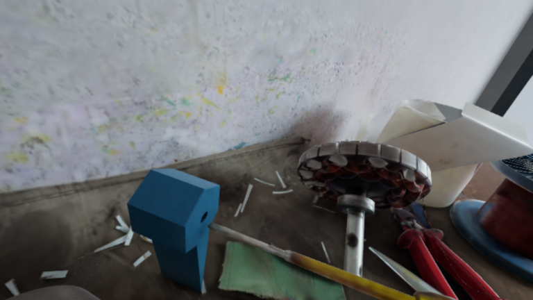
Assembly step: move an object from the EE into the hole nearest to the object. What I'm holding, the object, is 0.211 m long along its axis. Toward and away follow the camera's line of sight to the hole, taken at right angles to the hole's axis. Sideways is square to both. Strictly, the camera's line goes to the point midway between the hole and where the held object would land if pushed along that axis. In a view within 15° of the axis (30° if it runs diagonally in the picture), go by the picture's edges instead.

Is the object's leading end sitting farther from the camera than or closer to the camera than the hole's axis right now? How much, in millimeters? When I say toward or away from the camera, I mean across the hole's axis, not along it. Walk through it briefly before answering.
Leading end at (209, 224), hole at (204, 217)
Gap along the axis ≈ 2.8 mm
Pushed straight in, it lands at (204, 223)
Its miss has a component of 3.1 px farther from the camera
Scale that way ≈ 0.57 px/mm
Offset = 3.1 / 0.57 = 5.4 mm
=> farther, 5.4 mm
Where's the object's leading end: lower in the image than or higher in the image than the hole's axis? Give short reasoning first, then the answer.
Leading end at (209, 224), hole at (204, 217)
Gap along the axis ≈ 2.8 mm
Pushed straight in, it lands at (204, 223)
Its miss has a component of 5.2 px down in the image
Scale that way ≈ 1.82 px/mm
Offset = 5.2 / 1.82 = 2.9 mm
=> lower
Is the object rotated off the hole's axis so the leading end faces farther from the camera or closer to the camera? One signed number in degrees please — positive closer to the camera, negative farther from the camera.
-6
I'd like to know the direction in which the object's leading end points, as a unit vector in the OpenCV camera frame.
[-0.93, -0.25, 0.28]
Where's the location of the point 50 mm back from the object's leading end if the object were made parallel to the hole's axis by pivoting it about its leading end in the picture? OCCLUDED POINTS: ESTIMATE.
(289, 256)
